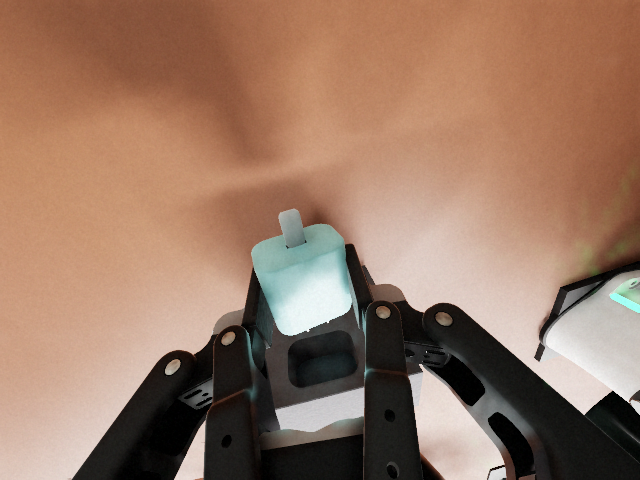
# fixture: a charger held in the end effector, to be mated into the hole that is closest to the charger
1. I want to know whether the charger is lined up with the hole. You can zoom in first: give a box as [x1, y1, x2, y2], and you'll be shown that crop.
[160, 150, 460, 450]
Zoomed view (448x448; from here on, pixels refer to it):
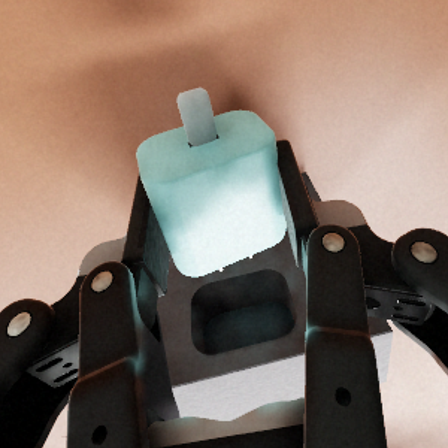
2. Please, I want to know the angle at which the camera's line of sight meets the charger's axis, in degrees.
39
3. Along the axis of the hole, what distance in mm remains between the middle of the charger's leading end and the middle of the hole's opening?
32.3 mm
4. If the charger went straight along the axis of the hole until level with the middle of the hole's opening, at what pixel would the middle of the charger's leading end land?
[246, 304]
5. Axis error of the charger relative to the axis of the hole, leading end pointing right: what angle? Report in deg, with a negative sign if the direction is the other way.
-1
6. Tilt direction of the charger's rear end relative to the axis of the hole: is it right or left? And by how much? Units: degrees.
1° right
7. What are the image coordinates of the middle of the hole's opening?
[241, 307]
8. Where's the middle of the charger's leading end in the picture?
[234, 259]
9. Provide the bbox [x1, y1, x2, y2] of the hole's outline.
[190, 269, 295, 354]
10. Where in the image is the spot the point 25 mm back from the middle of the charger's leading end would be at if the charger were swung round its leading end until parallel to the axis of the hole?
[222, 215]
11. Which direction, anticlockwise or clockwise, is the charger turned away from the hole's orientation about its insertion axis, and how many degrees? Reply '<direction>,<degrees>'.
anticlockwise,12
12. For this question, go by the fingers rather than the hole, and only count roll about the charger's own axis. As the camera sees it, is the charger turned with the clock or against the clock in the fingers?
against
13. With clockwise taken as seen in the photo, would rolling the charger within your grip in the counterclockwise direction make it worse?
Yes
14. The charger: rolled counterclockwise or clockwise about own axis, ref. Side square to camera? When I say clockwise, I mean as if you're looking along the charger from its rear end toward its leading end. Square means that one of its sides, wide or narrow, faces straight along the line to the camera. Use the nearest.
Counterclockwise
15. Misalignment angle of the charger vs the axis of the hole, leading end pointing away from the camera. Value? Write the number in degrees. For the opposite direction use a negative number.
0
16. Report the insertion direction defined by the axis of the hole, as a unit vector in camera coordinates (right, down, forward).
[0.17, 0.84, 0.52]
